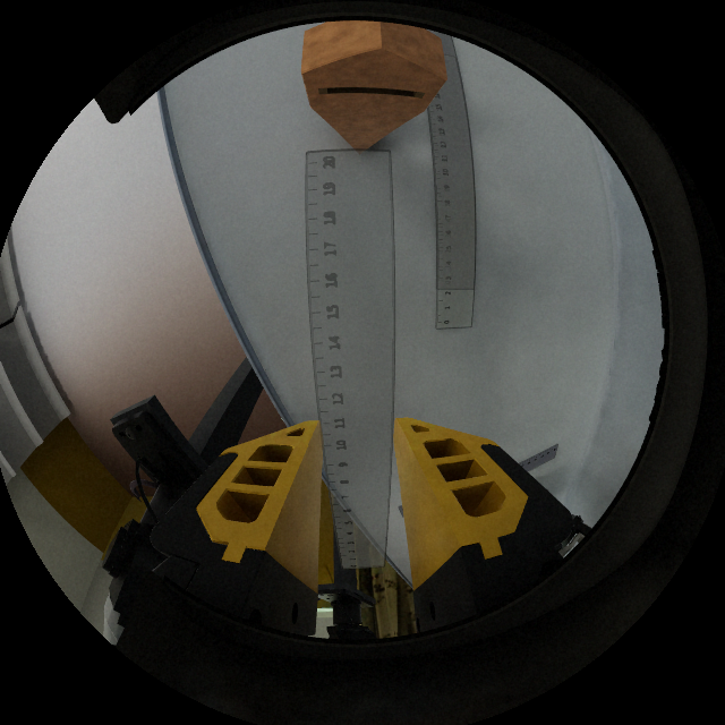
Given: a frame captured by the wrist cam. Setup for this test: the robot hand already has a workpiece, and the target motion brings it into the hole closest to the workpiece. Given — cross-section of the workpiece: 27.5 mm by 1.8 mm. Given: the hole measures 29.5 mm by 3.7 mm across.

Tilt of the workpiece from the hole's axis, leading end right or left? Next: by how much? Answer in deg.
1° left
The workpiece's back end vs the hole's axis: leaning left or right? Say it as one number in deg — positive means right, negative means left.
+1
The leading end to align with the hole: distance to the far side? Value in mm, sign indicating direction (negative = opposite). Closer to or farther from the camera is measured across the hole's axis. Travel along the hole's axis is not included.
-1.6
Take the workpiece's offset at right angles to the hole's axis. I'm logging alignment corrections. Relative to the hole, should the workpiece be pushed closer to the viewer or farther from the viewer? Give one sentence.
It should be pushed closer to the viewer.
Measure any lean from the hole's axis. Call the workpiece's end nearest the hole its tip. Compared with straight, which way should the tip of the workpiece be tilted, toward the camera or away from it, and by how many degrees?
Toward the camera, 8°
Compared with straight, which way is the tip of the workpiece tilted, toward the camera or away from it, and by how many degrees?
Away from the camera, 8°
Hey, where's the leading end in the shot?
(348, 149)
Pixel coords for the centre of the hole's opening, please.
(372, 90)
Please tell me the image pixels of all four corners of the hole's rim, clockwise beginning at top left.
(327, 88), (416, 92), (414, 96), (327, 93)
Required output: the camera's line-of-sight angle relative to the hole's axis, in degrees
56
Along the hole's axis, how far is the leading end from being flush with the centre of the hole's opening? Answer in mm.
24.4 mm
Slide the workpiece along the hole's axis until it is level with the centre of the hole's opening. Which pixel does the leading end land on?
(347, 93)
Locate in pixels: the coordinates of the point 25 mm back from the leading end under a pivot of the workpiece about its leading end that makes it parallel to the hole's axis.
(349, 219)
